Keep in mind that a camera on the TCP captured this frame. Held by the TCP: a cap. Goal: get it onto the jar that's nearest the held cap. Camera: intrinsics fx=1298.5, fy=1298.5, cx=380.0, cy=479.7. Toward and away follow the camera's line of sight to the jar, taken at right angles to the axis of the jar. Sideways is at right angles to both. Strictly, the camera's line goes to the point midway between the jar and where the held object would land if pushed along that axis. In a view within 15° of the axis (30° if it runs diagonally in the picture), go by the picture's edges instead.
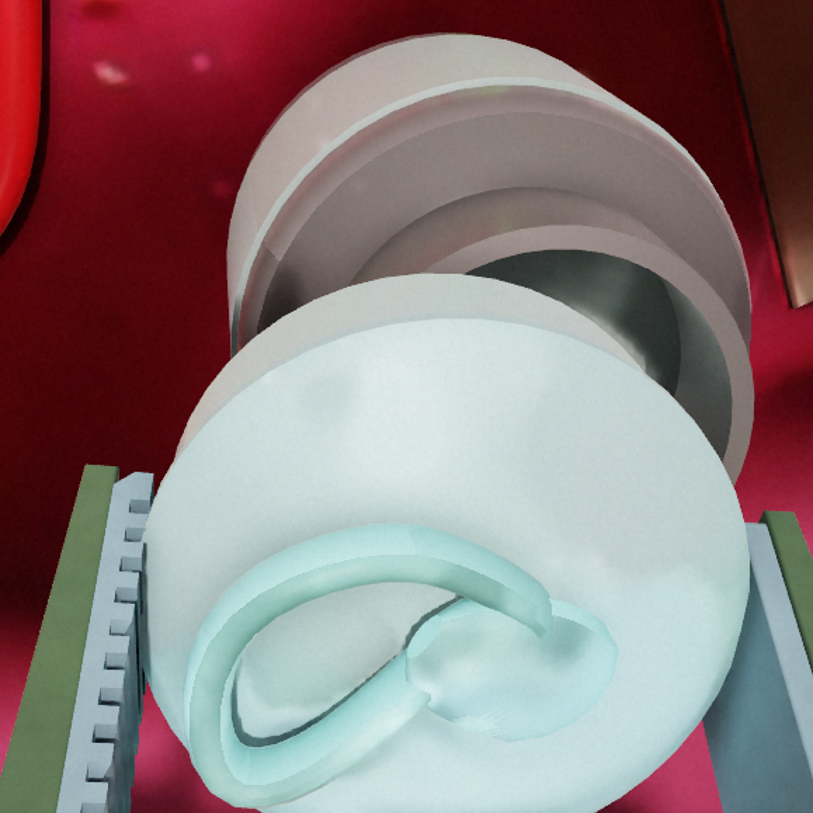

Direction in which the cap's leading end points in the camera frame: [-0.05, -0.42, 0.90]
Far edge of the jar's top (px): [610, 603]
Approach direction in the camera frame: [-0.12, -0.45, 0.89]
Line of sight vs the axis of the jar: 28.6 degrees
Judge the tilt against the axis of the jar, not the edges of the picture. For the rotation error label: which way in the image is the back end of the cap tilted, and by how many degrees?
Left, 3.0°
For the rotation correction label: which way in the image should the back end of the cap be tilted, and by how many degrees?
Right, 3.0°
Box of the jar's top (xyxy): [328, 225, 755, 620]
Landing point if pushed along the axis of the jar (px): [413, 480]
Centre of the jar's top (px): [544, 437]
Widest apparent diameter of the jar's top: 439 px
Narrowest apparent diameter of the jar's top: 382 px
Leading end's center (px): [427, 521]
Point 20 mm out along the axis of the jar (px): [583, 508]
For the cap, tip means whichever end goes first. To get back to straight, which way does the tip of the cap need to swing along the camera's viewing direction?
Toward the camera
